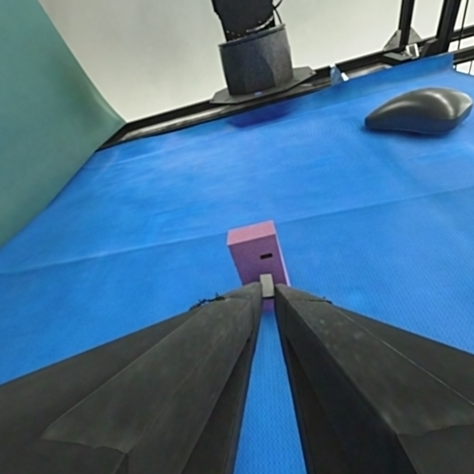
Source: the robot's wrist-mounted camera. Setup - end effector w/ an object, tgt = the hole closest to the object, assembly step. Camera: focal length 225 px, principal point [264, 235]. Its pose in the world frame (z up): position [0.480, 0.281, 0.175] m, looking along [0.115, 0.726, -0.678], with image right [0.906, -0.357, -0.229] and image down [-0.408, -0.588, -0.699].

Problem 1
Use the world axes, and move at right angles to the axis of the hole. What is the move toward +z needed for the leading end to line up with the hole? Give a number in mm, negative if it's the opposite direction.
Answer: 4.1
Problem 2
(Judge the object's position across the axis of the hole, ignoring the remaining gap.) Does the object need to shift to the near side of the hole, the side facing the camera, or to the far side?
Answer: near
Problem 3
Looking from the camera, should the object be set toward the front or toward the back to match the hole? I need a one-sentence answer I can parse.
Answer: It should be set toward the front.
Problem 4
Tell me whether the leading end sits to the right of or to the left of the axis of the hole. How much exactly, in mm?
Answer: 1.5 mm left
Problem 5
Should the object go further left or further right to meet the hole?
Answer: right
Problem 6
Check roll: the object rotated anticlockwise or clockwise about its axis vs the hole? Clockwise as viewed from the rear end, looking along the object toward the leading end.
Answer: clockwise
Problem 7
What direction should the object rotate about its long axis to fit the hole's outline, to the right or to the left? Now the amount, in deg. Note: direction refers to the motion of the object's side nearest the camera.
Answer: 11° left
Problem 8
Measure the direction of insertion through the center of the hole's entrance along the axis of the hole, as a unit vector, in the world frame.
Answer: [0.23, 0.95, -0.23]
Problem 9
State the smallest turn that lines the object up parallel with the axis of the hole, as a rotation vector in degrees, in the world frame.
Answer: [0, 0, -1]
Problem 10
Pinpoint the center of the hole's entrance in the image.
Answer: [266, 256]
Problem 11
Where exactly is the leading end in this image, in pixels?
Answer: [265, 275]
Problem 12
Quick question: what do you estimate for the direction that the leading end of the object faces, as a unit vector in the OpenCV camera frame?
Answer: [-0.09, -0.49, 0.87]
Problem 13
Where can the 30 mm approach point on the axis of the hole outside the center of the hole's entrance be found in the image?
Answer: [273, 306]
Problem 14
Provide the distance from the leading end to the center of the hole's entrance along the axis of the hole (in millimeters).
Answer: 8.2
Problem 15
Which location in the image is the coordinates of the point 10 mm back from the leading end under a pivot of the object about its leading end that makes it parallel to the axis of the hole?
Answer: [267, 292]
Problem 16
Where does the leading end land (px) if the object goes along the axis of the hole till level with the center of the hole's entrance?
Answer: [263, 264]
